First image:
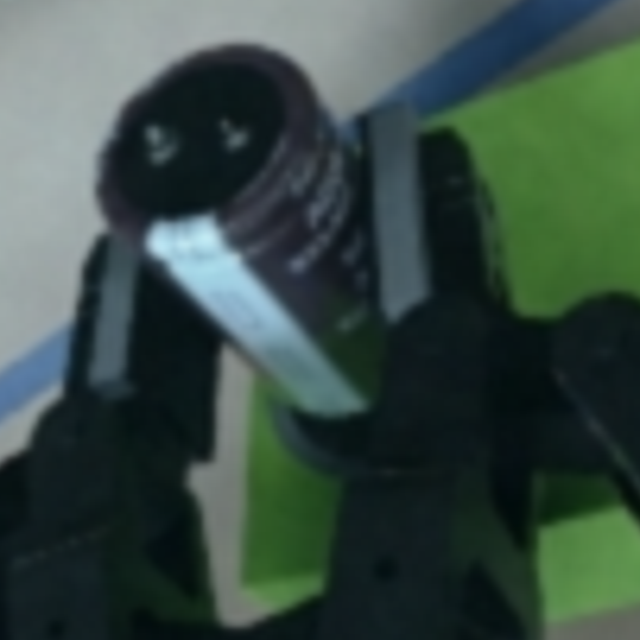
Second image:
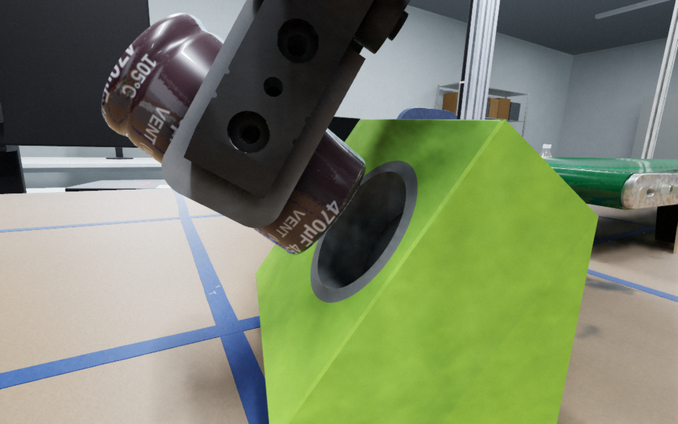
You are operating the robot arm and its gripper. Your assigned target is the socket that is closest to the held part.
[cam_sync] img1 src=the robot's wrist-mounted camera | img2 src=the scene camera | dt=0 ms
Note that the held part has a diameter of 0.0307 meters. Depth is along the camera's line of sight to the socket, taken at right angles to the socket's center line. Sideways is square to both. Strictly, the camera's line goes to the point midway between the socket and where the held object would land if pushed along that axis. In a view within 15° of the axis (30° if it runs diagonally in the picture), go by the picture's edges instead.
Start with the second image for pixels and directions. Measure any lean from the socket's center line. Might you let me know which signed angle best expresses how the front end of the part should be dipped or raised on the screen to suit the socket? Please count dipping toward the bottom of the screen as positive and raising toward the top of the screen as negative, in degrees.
-5°
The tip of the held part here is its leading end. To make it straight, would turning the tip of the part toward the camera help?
No
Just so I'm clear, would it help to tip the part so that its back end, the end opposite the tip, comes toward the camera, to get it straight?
Yes
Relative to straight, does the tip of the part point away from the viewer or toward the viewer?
toward
